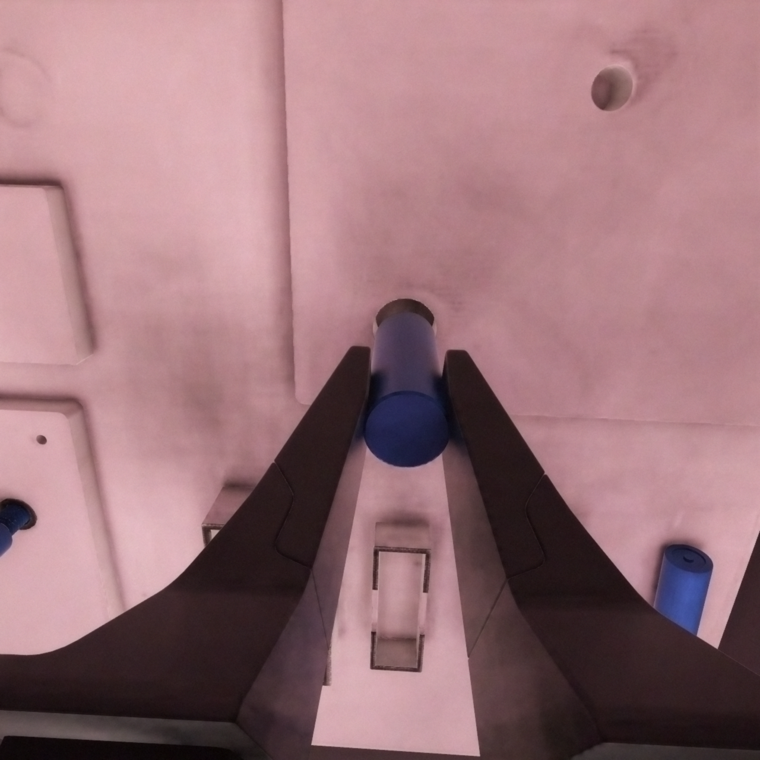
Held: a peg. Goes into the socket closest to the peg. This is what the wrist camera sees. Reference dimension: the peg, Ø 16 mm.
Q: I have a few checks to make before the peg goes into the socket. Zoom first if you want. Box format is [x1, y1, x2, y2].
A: [310, 280, 490, 460]
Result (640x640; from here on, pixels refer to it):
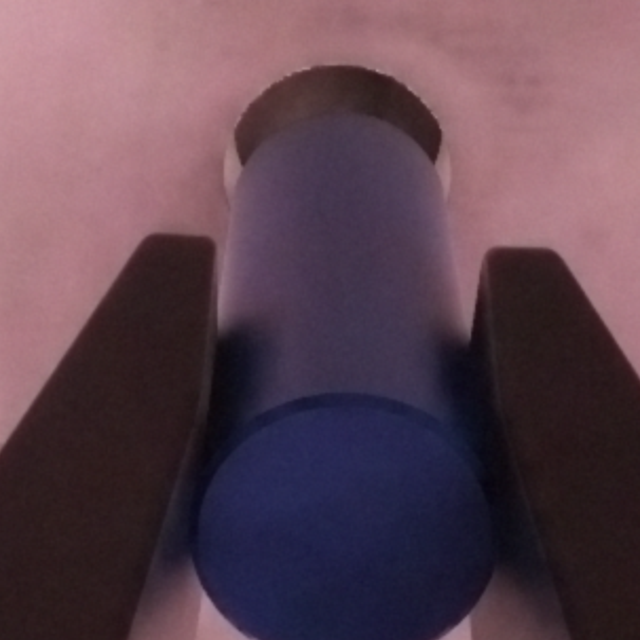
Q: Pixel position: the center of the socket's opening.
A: (337, 176)
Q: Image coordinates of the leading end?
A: (338, 212)
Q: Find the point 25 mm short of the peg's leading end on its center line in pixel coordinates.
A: (340, 344)
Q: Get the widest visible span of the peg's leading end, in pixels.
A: 214
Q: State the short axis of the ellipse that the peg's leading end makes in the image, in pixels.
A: 201
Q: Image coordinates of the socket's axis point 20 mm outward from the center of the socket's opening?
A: (335, 263)
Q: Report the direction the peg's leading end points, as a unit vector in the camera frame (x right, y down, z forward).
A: [0.04, -0.40, 0.92]
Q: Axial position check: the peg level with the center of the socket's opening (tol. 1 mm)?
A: No
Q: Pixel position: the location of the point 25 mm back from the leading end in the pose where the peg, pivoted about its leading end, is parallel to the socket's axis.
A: (337, 334)
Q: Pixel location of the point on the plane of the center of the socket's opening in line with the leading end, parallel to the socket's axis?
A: (338, 199)
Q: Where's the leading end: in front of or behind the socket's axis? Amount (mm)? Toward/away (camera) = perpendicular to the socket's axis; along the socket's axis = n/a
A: 1.8 mm behind
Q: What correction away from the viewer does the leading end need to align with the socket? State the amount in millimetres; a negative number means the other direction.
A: -1.8
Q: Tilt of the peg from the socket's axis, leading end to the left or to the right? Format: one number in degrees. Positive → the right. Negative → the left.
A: -1
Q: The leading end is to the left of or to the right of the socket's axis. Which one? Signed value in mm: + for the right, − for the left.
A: +0.1
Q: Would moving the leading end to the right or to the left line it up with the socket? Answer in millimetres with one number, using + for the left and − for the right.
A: +0.1
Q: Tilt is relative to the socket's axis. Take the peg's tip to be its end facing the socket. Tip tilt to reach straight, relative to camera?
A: 2° away from the camera.
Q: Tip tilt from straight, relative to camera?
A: 2° toward the camera.
